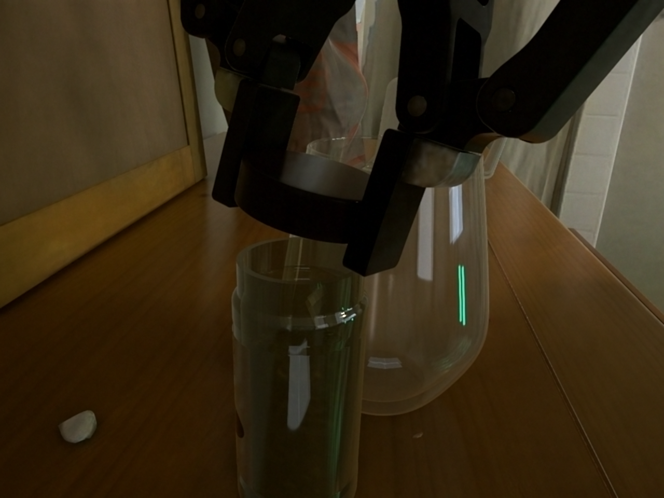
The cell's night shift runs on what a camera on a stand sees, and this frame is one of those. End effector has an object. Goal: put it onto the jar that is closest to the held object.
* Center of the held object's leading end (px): [309, 211]
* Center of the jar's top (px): [301, 258]
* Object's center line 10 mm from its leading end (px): [317, 179]
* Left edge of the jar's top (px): [236, 256]
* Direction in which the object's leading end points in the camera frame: [-0.25, 0.90, 0.37]
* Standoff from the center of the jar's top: 13.9 mm
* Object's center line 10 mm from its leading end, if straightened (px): [310, 178]
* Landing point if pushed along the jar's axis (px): [308, 256]
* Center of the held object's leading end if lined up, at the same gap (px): [302, 213]
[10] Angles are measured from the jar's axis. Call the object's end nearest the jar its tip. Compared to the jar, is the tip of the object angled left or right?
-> Left.
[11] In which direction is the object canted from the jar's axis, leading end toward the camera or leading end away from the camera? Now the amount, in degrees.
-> Away, 3°
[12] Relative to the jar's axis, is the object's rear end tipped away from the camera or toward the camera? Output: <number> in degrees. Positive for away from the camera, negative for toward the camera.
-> -3
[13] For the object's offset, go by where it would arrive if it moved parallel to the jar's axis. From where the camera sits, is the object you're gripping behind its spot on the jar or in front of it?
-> Behind
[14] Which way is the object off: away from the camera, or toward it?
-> away
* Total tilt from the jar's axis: 12°
